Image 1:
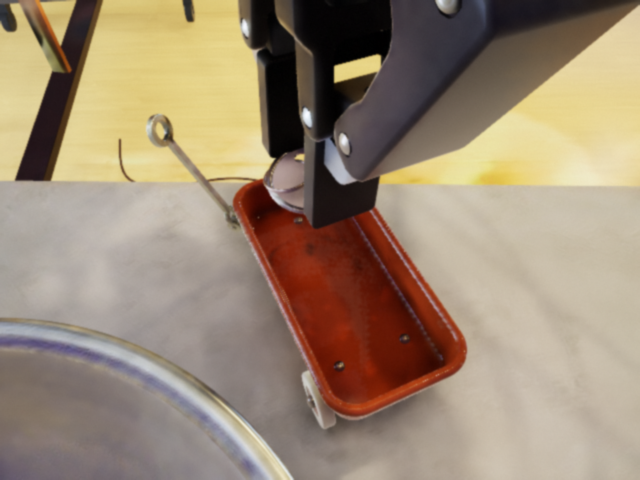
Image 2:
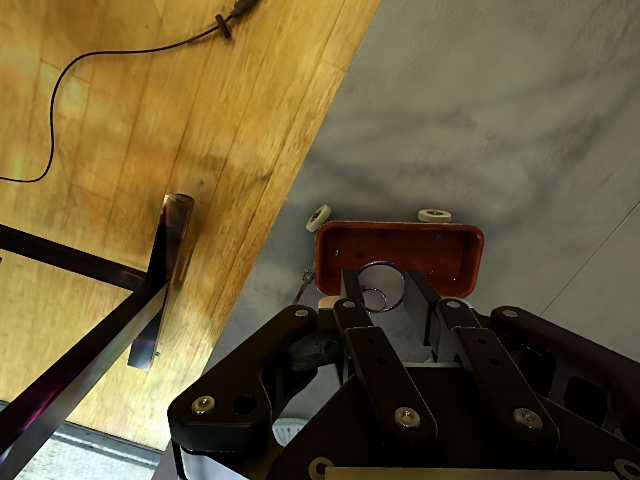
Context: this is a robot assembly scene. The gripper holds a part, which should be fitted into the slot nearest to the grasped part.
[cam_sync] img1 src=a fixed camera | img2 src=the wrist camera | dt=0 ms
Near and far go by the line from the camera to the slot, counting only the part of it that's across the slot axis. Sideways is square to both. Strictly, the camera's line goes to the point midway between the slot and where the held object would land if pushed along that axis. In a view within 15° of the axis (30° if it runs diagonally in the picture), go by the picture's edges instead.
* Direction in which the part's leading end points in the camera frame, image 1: [0.04, 0.57, 0.82]
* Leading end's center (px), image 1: (312, 178)
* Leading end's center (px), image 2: (376, 286)
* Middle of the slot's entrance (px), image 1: (338, 264)
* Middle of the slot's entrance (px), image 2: (398, 262)
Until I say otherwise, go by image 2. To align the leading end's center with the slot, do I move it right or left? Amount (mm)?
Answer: 16.2 mm right
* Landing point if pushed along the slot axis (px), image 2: (369, 264)
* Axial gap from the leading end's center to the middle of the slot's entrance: 27.9 mm
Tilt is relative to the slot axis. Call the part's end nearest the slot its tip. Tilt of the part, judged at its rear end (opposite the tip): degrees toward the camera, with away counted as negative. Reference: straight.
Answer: -2.4°
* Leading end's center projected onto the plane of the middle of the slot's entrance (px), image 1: (314, 231)
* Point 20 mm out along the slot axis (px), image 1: (340, 229)
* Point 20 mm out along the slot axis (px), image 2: (406, 277)
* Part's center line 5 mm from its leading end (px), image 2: (378, 291)
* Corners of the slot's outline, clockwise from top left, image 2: (321, 226), (483, 230), (469, 296), (319, 292)
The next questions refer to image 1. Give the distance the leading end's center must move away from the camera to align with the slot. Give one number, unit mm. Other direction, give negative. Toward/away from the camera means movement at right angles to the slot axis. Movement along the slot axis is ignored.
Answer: -14.8
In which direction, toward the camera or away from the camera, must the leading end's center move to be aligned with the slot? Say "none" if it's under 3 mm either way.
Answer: Toward
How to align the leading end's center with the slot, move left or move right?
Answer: Right
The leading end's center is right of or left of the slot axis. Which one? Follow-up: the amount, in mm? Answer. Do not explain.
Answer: 8.8 mm left
